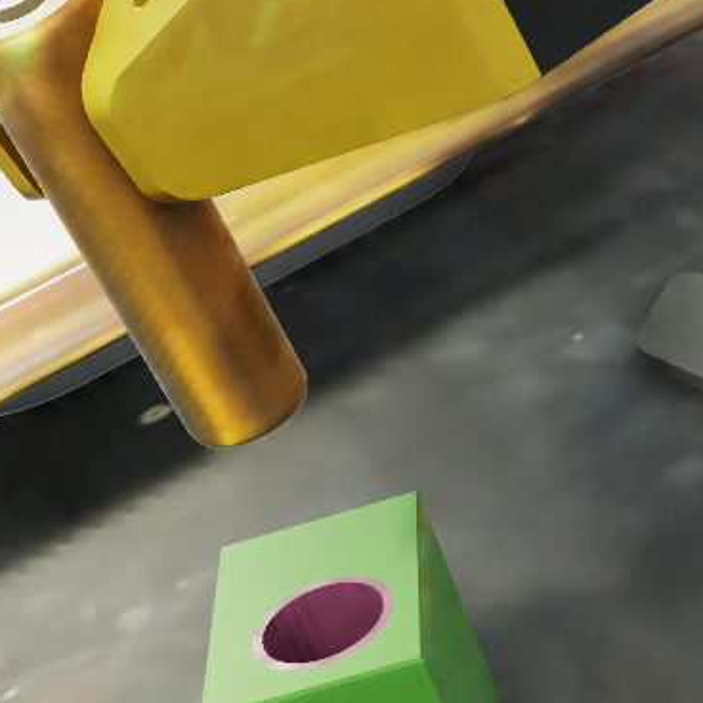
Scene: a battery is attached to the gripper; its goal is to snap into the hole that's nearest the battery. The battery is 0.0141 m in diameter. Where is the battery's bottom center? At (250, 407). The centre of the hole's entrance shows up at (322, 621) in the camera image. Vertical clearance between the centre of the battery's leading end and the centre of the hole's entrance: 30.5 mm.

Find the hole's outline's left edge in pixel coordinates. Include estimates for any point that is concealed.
(262, 647)

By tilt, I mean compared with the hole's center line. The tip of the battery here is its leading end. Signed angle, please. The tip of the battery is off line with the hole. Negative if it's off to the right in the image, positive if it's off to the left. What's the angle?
-5°

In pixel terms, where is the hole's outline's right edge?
(382, 595)

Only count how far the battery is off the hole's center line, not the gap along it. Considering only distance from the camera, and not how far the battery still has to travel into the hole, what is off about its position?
It is too close to the camera

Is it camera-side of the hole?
Yes.

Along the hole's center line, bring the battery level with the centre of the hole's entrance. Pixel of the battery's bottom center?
(345, 625)

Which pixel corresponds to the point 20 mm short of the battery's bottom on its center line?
(165, 259)

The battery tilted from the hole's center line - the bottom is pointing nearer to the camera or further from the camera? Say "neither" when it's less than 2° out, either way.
Further

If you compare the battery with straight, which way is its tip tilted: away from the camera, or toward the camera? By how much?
Away from the camera, 5 degrees
